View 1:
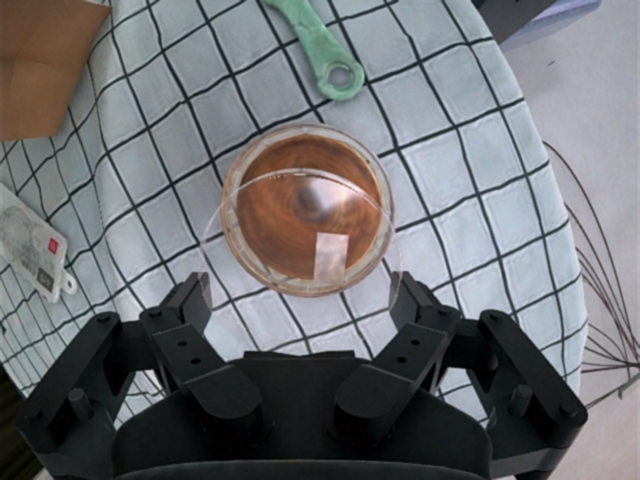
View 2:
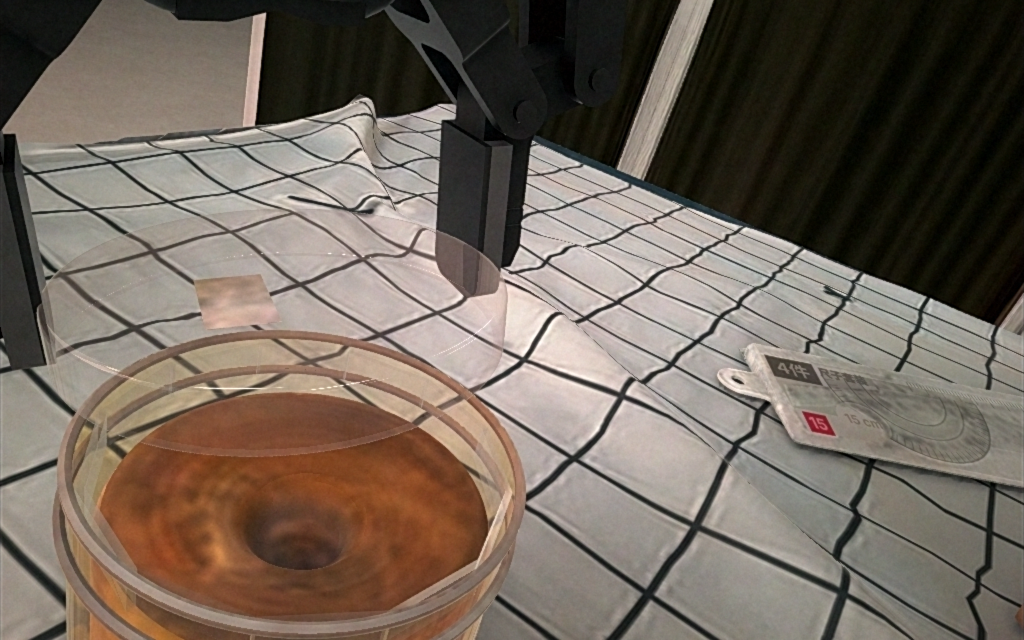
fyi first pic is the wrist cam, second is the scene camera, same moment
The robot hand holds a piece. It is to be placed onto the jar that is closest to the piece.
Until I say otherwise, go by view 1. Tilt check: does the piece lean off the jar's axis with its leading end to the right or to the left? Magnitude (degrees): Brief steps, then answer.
Leading end at [300, 266]
10 mm back along its center line: [299, 276]
If it were straight, that would be at [296, 274]
The difference has a component of 3.4 px to the right
At about 2.42 px/mm, that's 3.4 / 2.42 = 1.4 mm
Its rear end leans asin(1.4 / 10) = 8° that way, so its leading end points to the left
Answer: Left, 8°

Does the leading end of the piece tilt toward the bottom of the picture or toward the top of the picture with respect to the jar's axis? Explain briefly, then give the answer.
Leading end at [300, 266]
10 mm back along its center line: [299, 276]
If it were straight, that would be at [296, 274]
The difference has a component of 2.6 px toward the bottom of the picture
At about 2.31 px/mm, that's 2.6 / 2.31 = 1.1 mm
Its rear end leans asin(1.1 / 10) = 6° that way, so its leading end points toward the top of the picture
Answer: Up

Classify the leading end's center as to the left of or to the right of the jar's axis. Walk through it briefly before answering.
Leading end at [300, 266], jar at [304, 213]
Gap along the axis ≈ 11.8 mm
Pushed straight on, it lands at [303, 259]
Its miss has a component of 1.5 px to the left
Scale that way ≈ 2.14 px/mm
Offset = 1.5 / 2.14 = 0.7 mm
Answer: Left

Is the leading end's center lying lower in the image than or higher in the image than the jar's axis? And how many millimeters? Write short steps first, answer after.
Leading end at [300, 266], jar at [304, 213]
Gap along the axis ≈ 11.8 mm
Pushed straight on, it lands at [303, 259]
Its miss has a component of 46.1 px toward the bottom of the picture
Scale that way ≈ 2.11 px/mm
Offset = 46.1 / 2.11 = 21.8 mm
Answer: Lower, 21.8 mm
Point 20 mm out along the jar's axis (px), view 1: [298, 220]
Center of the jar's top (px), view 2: [314, 443]
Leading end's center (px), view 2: [293, 329]
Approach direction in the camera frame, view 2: [-0.26, 0.86, 0.45]
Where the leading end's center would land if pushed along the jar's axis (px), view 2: [286, 377]

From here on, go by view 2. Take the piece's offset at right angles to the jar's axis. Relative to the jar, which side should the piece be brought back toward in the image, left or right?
Right

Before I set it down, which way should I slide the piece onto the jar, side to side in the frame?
Right

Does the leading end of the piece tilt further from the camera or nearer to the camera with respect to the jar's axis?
Nearer

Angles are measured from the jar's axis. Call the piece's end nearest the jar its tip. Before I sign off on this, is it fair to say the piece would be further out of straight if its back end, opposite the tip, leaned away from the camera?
Yes
